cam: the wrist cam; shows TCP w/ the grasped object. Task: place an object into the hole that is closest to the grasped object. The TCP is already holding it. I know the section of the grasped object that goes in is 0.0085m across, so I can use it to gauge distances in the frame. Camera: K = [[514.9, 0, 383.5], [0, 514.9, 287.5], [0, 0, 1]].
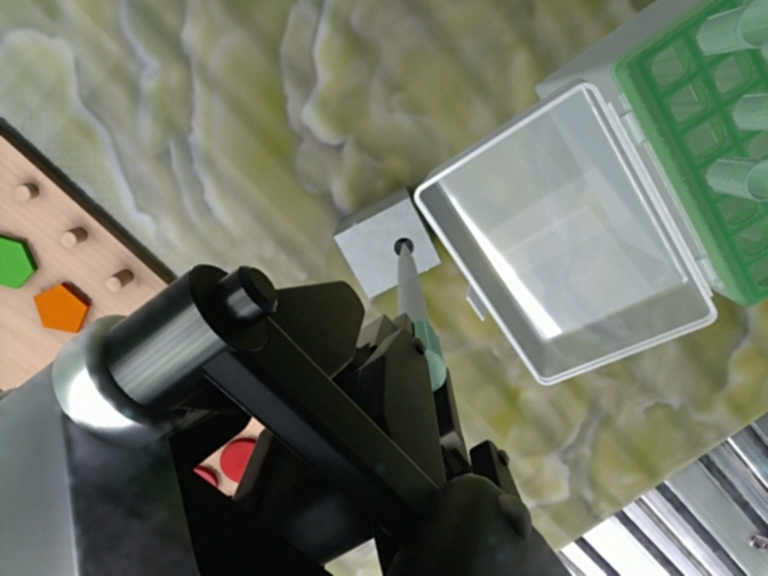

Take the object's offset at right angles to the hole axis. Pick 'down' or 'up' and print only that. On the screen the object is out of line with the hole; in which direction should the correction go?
down
